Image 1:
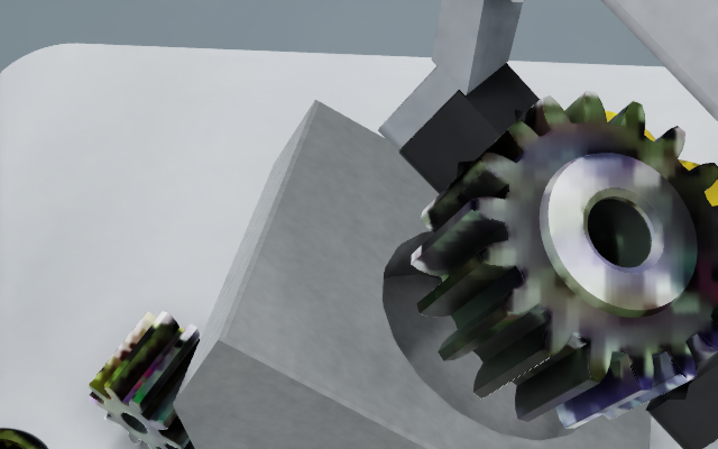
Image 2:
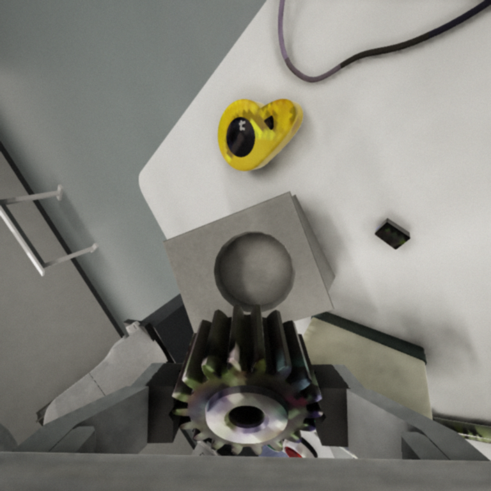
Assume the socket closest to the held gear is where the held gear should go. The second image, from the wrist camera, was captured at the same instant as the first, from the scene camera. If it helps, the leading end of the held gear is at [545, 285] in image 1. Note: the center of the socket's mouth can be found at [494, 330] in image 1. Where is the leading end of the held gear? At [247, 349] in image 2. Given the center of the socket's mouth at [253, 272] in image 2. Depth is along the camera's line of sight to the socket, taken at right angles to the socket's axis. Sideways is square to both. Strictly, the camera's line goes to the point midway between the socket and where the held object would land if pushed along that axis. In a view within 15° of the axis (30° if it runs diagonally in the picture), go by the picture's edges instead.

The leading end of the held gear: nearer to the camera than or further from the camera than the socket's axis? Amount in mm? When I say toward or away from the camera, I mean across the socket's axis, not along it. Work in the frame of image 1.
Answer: Nearer, 29.3 mm

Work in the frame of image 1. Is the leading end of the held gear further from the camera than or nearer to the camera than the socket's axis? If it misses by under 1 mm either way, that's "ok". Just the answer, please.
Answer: Nearer

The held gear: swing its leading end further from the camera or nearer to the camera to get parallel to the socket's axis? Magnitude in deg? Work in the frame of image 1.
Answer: Nearer, 20.1°

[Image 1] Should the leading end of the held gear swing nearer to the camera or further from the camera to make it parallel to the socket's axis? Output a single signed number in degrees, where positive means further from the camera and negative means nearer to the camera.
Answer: -20.1
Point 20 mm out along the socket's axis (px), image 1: [547, 271]
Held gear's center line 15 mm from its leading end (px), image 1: [587, 255]
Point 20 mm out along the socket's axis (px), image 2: [249, 277]
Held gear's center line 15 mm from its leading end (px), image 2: [247, 383]
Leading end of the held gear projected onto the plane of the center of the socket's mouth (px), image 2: [254, 317]
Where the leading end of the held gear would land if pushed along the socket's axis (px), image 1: [434, 407]

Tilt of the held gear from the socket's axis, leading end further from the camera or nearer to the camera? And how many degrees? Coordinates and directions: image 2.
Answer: Nearer, 17.2°

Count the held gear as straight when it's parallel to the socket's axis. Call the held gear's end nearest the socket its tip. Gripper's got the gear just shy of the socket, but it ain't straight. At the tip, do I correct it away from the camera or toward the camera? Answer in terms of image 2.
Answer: Away
